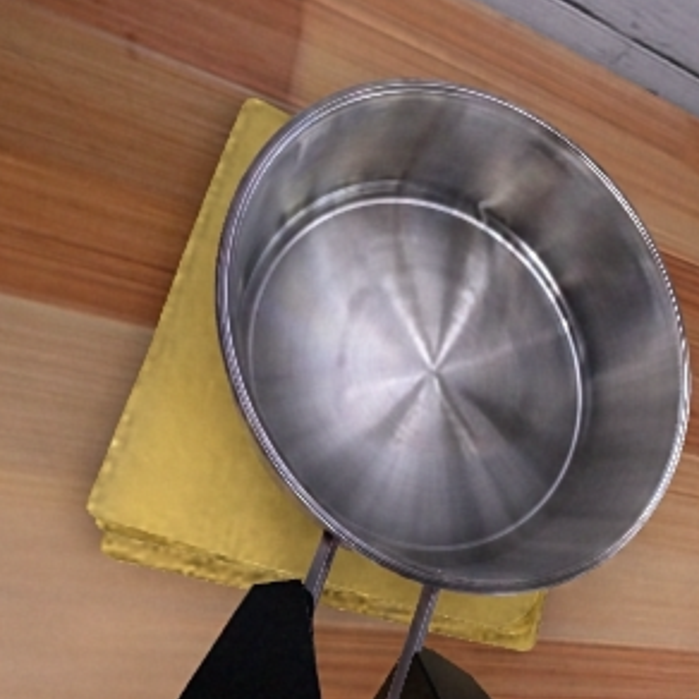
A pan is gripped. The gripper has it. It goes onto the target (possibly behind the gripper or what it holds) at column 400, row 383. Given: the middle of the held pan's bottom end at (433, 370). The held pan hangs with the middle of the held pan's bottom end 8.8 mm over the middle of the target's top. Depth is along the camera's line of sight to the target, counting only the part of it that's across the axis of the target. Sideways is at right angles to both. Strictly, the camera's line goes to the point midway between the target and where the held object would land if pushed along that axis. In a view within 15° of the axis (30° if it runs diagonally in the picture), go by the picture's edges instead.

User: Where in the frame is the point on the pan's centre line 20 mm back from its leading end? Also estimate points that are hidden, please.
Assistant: (473, 342)
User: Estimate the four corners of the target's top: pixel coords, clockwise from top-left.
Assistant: (246, 84), (622, 286), (532, 640), (74, 527)
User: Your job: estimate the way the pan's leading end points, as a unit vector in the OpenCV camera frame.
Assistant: [-0.46, 0.16, 0.88]
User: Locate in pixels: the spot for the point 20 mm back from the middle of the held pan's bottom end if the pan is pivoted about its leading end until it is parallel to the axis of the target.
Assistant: (469, 353)
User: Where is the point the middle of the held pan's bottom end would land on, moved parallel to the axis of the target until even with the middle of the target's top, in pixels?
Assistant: (420, 376)
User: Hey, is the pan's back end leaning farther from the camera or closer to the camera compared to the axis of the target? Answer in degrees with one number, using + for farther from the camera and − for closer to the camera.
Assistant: 6
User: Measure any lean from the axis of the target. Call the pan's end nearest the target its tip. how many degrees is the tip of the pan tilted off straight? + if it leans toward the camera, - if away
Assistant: +6°
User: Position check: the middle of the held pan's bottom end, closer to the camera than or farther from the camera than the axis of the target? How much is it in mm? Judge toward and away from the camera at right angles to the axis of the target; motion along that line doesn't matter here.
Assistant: 5.6 mm farther
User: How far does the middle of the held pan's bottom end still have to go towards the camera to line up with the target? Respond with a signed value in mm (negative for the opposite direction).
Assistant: 5.6
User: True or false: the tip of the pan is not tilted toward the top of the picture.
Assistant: True
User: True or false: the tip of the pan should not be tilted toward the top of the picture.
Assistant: False
